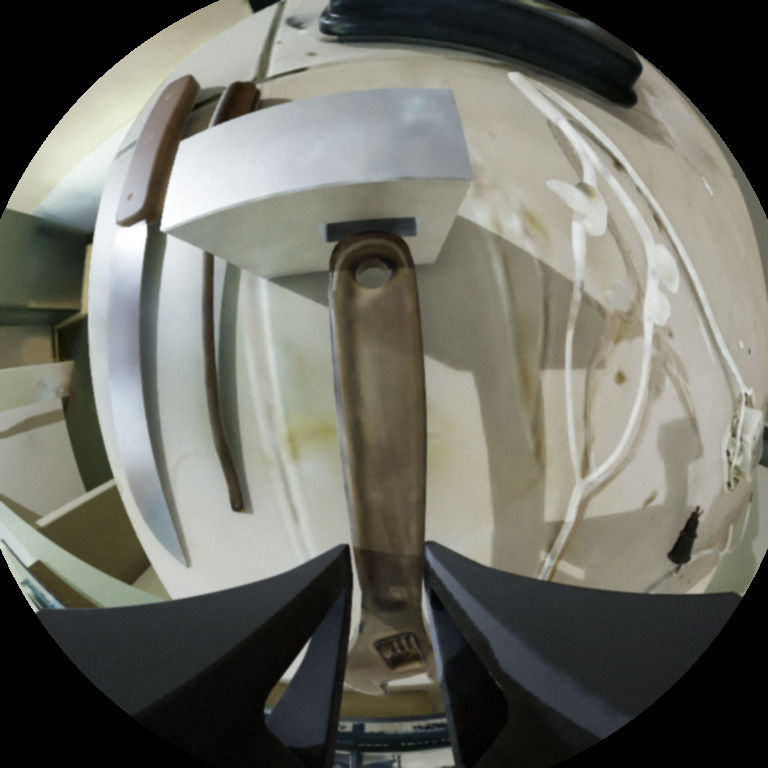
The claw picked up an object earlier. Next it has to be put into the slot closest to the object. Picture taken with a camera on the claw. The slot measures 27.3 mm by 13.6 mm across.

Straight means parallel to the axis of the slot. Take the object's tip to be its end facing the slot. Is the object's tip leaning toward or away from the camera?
It's leaning away from the camera.
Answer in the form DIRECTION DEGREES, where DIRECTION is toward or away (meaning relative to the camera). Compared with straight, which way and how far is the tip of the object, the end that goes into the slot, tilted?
away 6.3
